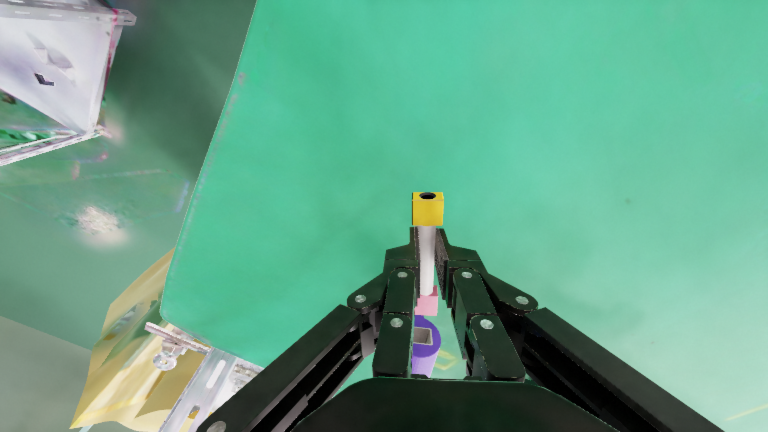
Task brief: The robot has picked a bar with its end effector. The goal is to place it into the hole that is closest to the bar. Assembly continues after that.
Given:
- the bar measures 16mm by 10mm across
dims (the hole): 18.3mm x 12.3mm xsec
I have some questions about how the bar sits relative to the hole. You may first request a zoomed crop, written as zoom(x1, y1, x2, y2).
zoom(310, 220, 470, 380)
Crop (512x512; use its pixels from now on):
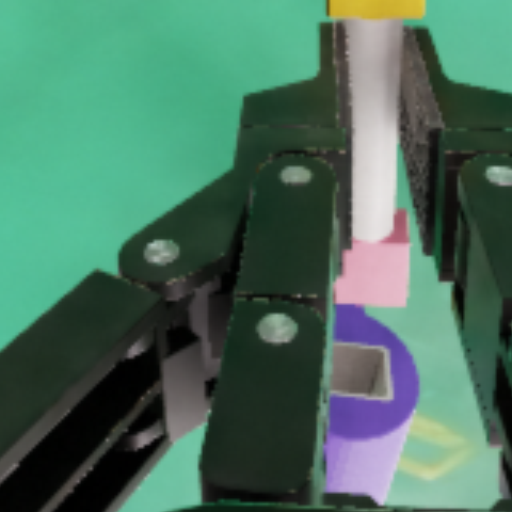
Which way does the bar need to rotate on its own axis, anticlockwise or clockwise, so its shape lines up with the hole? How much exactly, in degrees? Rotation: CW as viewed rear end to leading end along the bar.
anticlockwise, 3°
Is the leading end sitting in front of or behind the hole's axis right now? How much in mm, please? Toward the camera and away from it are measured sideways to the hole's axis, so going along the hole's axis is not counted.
in front, 2.3 mm
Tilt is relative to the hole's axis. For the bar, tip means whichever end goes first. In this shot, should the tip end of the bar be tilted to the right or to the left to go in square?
It should be tilted to the left.
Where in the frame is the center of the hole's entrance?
(345, 368)
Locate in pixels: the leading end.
(365, 287)
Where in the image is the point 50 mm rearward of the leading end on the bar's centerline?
(371, 90)
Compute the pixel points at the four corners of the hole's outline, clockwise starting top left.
(304, 340), (383, 349), (387, 397), (304, 387)
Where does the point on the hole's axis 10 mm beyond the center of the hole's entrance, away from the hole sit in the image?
(352, 339)
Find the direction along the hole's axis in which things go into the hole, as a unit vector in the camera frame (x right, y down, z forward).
[-0.10, 0.85, 0.51]
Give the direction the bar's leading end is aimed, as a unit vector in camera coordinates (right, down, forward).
[0.05, 0.87, 0.49]
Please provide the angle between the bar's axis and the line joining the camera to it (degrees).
42°
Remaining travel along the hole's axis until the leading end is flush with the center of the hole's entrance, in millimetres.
29.1 mm
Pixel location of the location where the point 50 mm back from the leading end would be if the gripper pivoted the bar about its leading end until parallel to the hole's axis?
(414, 96)
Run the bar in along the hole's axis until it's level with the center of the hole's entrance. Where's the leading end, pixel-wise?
(343, 376)
